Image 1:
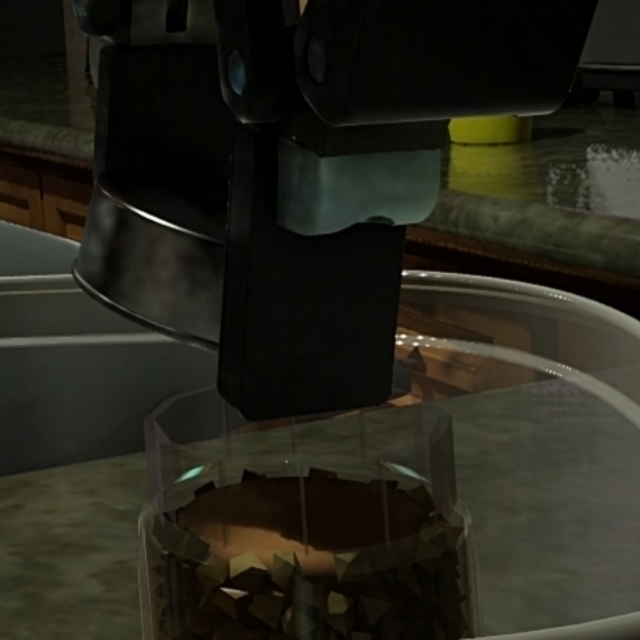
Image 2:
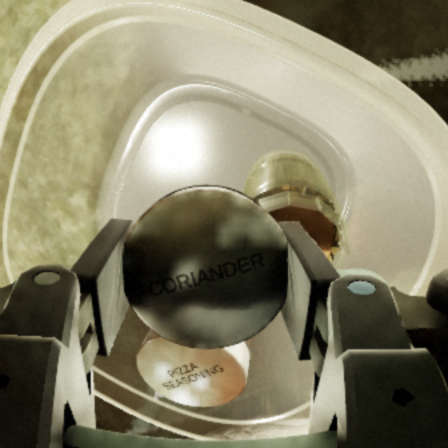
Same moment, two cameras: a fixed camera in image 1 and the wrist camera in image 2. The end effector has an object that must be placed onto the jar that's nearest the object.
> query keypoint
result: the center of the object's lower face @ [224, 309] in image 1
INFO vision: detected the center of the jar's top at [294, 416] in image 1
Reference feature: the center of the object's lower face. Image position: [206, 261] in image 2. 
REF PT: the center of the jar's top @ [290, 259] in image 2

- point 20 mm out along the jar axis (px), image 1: [283, 256]
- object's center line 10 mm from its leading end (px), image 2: [206, 270]
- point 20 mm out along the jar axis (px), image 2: [292, 294]
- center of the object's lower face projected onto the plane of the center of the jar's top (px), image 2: [212, 248]
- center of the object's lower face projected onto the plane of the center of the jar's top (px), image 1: [228, 370]
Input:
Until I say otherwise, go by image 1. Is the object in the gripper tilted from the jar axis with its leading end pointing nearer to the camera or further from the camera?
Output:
further
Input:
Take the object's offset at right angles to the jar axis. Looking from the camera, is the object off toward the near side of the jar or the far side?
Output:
Far side
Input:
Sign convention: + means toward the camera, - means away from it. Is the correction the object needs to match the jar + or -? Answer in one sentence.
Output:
The correction is +.
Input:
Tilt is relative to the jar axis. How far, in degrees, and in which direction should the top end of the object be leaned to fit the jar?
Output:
17° to the left
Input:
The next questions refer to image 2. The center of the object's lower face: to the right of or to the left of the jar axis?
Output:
left
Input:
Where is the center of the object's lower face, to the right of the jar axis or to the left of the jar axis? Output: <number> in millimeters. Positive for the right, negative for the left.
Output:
-24.3
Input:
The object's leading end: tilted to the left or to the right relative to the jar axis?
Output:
left
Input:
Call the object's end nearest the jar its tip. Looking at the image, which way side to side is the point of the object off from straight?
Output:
Left
